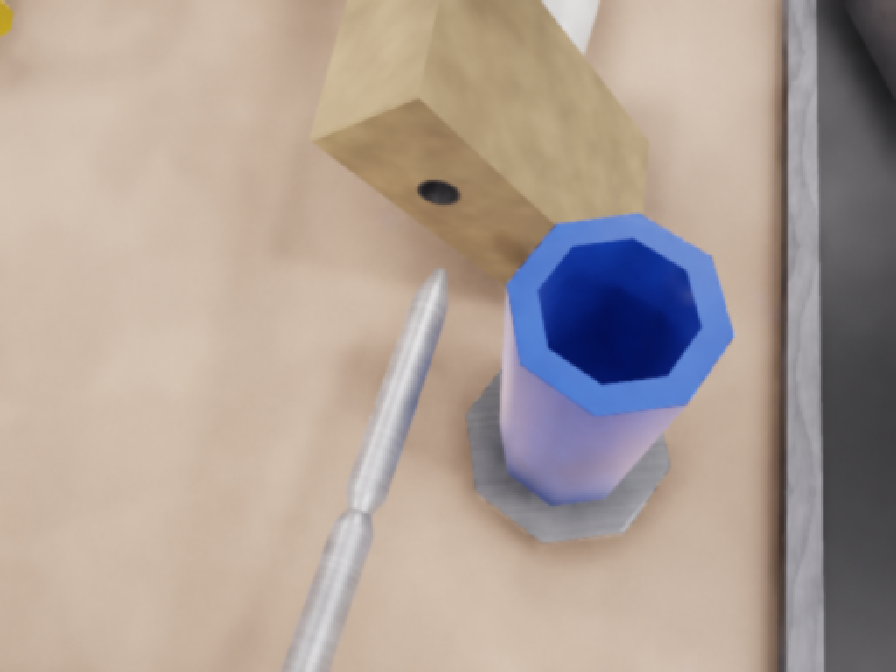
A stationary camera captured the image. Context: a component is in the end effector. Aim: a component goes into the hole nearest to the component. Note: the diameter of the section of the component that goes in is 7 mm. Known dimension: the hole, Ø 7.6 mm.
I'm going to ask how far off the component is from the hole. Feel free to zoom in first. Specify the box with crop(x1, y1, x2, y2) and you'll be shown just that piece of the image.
crop(320, 170, 600, 450)
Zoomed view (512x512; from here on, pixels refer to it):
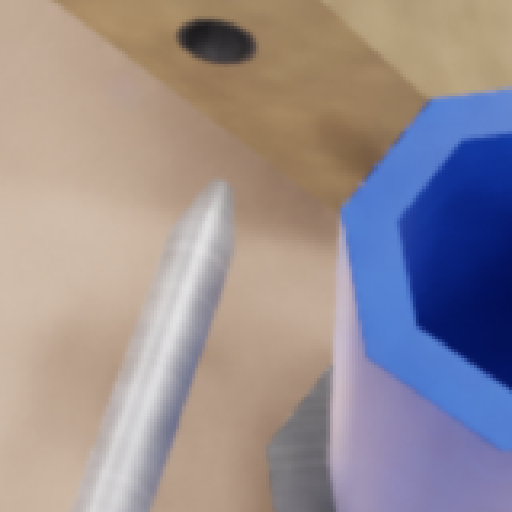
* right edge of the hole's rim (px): x=251, y=49
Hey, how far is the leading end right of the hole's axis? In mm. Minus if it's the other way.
+3
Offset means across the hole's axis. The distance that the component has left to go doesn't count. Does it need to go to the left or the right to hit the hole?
left
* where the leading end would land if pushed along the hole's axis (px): x=247, y=43
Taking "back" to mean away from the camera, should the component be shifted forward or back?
back
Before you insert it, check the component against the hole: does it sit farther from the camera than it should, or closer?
Closer
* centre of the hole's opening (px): x=217, y=42
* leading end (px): x=221, y=186
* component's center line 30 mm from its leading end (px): x=133, y=445
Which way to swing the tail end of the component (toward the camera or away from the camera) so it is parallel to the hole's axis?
away
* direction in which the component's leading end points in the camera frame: [0.27, -0.86, 0.44]
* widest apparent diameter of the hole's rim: 69 px
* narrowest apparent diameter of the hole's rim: 36 px
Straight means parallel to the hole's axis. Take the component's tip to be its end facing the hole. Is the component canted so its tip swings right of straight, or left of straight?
Right
